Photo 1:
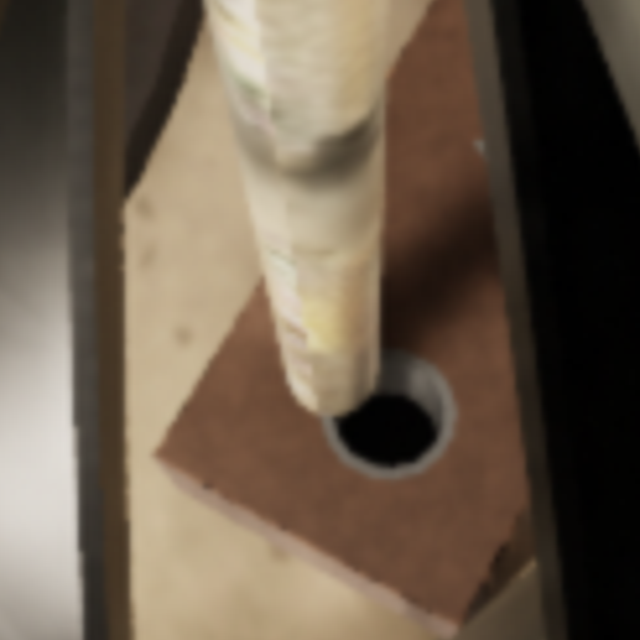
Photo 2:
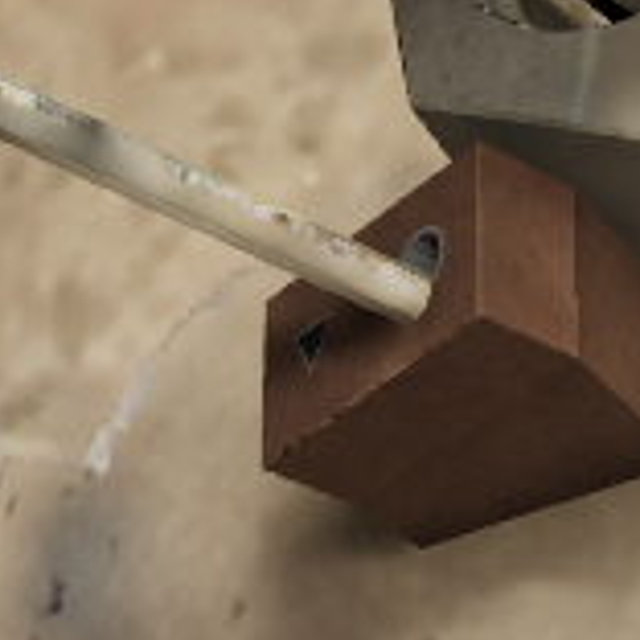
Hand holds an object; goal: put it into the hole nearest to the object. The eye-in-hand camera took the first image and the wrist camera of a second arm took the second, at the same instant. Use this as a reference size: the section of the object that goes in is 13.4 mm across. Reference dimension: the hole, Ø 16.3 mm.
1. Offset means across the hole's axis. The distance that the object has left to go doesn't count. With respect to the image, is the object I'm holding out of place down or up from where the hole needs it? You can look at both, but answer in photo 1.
up
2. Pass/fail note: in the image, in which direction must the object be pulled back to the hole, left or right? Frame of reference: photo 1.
Right
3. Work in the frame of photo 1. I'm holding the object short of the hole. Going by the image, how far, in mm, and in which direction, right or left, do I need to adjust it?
8.4 mm, right
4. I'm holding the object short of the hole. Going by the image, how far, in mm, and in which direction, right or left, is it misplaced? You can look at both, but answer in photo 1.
8.4 mm, left
